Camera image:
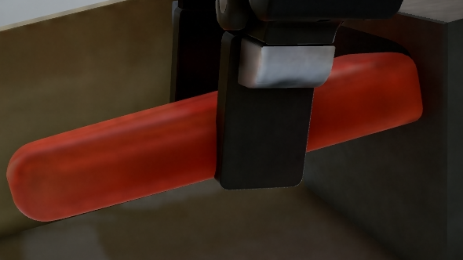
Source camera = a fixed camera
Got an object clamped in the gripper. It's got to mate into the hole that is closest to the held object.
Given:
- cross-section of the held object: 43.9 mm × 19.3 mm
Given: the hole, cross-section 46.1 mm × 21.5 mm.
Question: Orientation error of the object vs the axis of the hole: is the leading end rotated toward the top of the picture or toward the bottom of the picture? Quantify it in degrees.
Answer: 0°
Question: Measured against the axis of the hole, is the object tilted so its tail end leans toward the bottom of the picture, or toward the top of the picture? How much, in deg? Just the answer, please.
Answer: 0°
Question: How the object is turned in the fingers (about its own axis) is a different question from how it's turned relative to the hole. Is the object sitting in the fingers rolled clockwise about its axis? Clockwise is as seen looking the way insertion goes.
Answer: No
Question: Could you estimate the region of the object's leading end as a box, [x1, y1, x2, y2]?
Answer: [333, 49, 427, 124]
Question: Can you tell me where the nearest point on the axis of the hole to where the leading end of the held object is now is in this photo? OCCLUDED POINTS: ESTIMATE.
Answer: (365, 68)
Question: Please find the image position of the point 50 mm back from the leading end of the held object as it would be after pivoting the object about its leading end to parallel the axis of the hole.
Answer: (211, 132)
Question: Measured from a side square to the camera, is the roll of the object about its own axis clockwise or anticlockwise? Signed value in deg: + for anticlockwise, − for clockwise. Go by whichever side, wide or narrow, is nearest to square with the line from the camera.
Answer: -9
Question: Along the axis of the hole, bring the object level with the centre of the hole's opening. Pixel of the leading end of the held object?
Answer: (376, 86)
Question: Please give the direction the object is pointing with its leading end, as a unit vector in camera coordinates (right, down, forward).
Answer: [0.95, -0.28, 0.14]
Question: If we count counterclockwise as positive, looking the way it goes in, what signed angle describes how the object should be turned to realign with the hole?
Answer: -13°
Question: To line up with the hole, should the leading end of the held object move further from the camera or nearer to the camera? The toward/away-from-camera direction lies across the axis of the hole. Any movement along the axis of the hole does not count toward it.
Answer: Further
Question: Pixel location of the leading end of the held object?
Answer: (375, 86)
